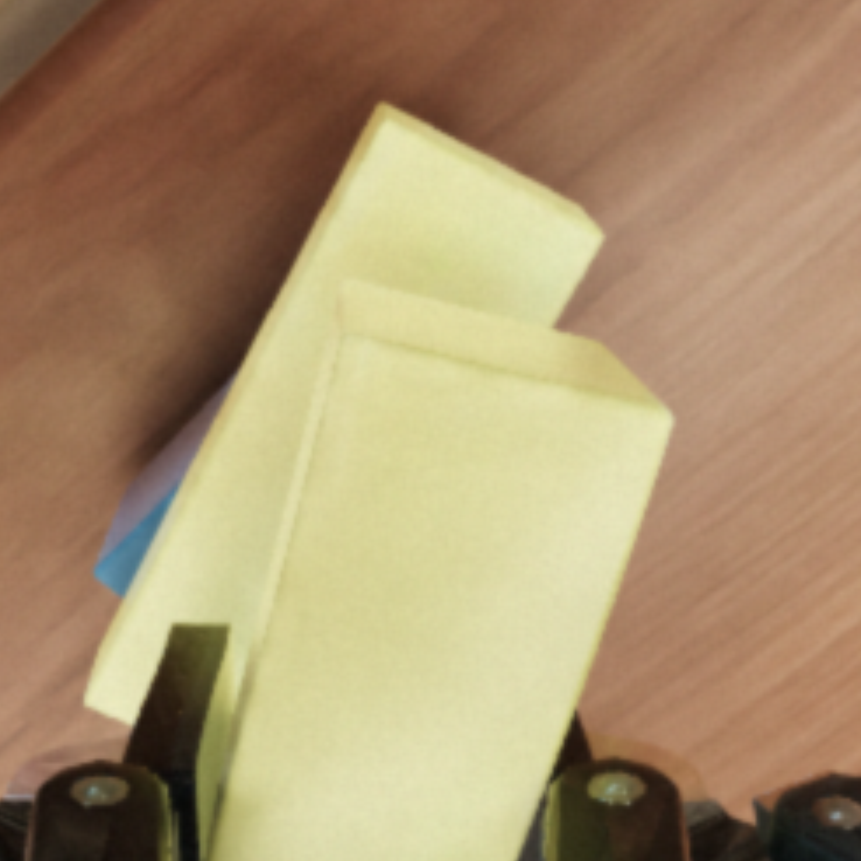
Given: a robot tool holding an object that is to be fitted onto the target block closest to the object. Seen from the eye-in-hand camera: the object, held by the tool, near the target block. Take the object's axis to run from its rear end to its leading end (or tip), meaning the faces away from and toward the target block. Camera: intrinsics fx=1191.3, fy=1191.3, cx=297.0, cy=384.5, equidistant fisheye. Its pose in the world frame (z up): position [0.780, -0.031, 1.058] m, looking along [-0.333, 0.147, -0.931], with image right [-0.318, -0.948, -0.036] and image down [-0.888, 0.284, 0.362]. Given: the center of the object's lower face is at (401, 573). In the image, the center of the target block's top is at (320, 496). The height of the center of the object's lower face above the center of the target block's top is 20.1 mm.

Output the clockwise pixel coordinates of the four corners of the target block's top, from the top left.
(383, 114), (611, 234), (270, 786), (78, 706)

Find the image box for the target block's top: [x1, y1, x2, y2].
[78, 114, 611, 786]

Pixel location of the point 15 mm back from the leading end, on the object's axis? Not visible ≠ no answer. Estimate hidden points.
(407, 632)

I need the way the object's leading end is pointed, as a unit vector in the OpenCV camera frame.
[0.04, -0.23, 0.97]

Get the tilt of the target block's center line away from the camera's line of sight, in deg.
27

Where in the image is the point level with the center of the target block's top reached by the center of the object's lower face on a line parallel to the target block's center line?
(394, 491)

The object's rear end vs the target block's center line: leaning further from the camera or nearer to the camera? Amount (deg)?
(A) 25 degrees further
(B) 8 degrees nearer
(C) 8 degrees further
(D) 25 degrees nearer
B

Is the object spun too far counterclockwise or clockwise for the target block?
Counterclockwise

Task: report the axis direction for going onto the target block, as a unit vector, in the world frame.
[0.00, 0.00, -1.00]

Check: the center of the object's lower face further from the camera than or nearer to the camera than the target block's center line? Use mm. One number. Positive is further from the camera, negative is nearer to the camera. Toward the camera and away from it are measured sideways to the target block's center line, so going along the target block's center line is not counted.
-0.4

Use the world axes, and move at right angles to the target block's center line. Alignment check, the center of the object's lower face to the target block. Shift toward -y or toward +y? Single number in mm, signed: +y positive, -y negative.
9.0

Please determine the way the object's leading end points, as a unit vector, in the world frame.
[-0.13, 0.03, -0.99]
